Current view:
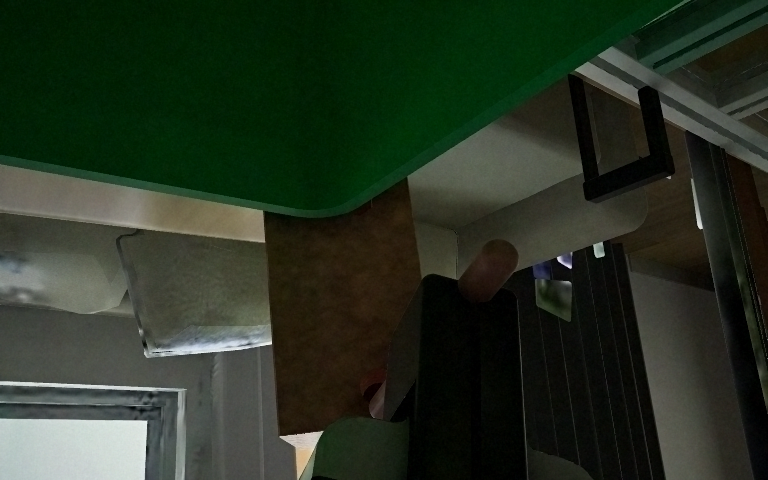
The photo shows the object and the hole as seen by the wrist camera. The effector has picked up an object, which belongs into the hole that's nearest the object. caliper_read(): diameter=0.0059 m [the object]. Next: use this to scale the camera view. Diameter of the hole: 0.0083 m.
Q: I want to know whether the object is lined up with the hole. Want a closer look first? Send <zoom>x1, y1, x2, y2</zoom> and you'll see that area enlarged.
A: <zoom>290, 300, 460, 470</zoom>
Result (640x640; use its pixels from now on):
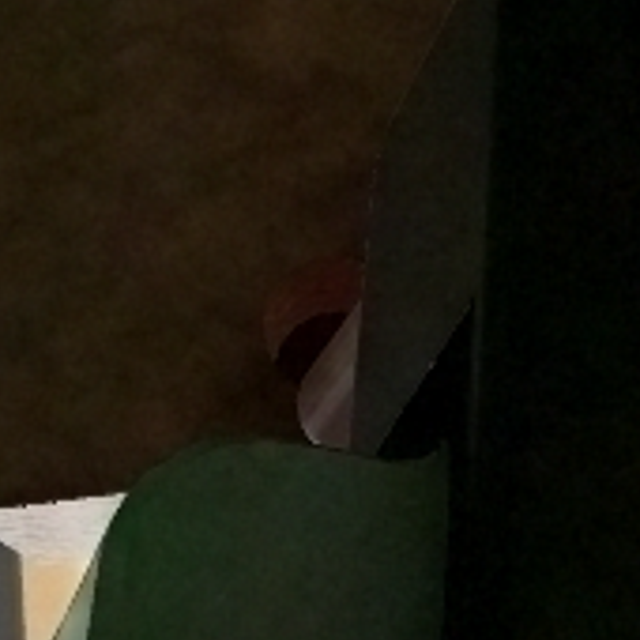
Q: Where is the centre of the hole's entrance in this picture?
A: [334, 326]
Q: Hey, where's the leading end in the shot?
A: [338, 417]
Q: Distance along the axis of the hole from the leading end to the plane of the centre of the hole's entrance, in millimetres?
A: Hard to tell from nearly end-on: roughly 0 to 16 mm. A side view would settle it.
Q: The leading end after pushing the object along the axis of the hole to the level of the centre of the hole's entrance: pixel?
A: [338, 420]
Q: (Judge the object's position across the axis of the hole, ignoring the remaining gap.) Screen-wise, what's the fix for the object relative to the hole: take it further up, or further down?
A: Take it further up on the screen.
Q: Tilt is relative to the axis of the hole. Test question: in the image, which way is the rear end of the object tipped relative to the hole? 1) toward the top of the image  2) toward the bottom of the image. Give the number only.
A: 1
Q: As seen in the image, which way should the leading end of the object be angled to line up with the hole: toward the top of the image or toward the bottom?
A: top
